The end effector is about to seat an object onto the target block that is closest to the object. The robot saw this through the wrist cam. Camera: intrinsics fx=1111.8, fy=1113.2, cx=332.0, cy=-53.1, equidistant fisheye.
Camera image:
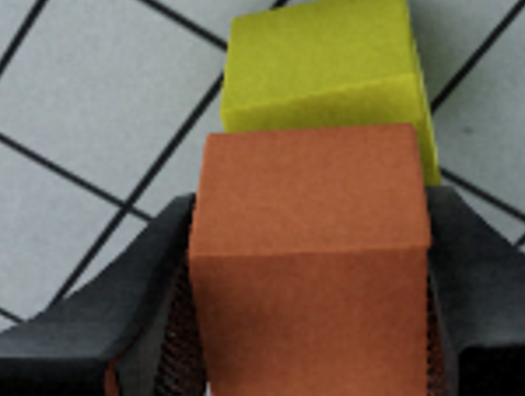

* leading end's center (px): (316, 207)
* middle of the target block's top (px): (338, 175)
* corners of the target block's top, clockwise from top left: (216, 111), (418, 73), (450, 232), (266, 265)
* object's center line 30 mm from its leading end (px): (316, 325)
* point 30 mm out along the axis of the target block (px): (342, 292)
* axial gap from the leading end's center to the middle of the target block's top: 0.0045 m
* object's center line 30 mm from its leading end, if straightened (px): (317, 330)
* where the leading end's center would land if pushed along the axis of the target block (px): (316, 192)

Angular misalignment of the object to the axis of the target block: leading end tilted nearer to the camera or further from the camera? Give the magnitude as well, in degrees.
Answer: further, 2°

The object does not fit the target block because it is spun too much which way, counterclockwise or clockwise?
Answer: clockwise

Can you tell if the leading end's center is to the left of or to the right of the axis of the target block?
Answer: left

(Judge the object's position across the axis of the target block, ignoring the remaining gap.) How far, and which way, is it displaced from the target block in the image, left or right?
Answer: 3.9 mm left

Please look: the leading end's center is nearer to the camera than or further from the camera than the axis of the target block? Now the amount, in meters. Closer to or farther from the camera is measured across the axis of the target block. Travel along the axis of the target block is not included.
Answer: further, 0.0035 m

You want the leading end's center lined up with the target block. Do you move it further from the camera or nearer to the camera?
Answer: nearer
